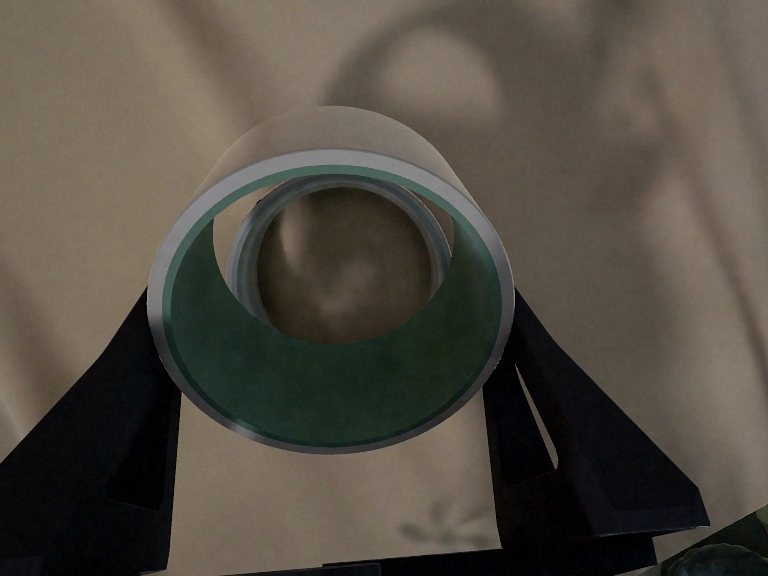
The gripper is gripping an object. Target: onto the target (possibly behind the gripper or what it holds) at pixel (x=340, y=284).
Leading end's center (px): (336, 247)
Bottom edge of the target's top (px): (342, 396)
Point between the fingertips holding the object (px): (335, 272)
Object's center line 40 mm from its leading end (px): (337, 316)
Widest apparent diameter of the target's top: 231 px
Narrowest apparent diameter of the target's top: 225 px
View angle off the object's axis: 25 degrees
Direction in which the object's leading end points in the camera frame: [-0.09, -0.50, 0.86]
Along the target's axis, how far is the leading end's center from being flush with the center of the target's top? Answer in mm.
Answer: Hard to tell from nearly end-on: about 6 to 25 mm. A look from the side would help.
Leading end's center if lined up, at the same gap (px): (336, 292)
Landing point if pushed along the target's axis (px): (340, 245)
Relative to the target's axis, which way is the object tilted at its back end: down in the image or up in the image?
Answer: Down
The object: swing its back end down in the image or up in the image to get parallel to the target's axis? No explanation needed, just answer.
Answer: Up
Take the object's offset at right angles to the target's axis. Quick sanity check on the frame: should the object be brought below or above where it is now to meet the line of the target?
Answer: Below
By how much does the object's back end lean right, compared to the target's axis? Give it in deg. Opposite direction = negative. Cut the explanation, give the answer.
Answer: 4
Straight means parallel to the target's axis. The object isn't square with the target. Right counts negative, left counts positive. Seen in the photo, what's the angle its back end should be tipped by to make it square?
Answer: 4°
